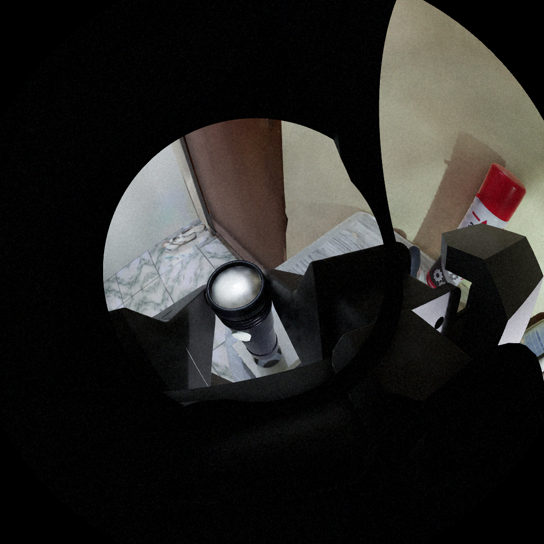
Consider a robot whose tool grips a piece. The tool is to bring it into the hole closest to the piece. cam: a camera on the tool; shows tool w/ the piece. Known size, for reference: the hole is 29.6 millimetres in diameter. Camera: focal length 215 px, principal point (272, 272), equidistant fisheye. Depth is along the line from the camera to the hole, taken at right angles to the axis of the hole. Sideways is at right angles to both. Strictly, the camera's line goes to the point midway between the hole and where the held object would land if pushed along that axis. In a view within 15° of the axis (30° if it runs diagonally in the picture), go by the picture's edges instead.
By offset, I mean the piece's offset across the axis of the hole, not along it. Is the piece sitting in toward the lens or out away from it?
out
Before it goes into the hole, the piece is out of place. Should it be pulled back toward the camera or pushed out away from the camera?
Pulled back
